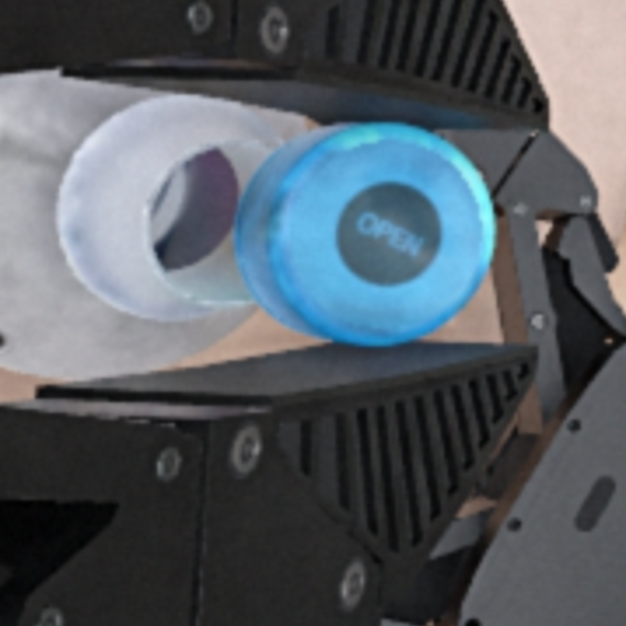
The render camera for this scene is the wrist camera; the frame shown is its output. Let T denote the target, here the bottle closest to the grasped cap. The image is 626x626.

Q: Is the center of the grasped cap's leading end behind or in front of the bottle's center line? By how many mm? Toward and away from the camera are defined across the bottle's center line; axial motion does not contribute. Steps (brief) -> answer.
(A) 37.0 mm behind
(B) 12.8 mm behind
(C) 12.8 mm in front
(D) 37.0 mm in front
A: Leading end at (349, 231), bottle at (232, 221)
Gap along the axis ≈ 7.6 mm
Pushed straight on, it lands at (324, 224)
Its miss has a component of 87.2 px away from the viewer
Scale that way ≈ 6.83 px/mm
Offset = 87.2 / 6.83 = 12.8 mm
So: B

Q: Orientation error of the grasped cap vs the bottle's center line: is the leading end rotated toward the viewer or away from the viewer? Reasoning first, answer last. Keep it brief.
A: Leading end at (349, 231)
10 mm back along its center line: (372, 233)
If it were straight, that would be at (384, 241)
The difference has a component of 13.0 px toward the viewer
At about 6.7 px/mm, that's 13.0 / 6.7 = 1.9 mm
Its tail end leans asin(1.9 / 10) = 11° that way, so its leading end points away from the viewer
So: Away

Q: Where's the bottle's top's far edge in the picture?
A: (315, 245)

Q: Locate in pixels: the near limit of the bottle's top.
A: (141, 195)

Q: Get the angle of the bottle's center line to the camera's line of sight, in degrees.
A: 24°

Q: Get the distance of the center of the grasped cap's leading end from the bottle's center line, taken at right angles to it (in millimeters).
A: 13.2 mm
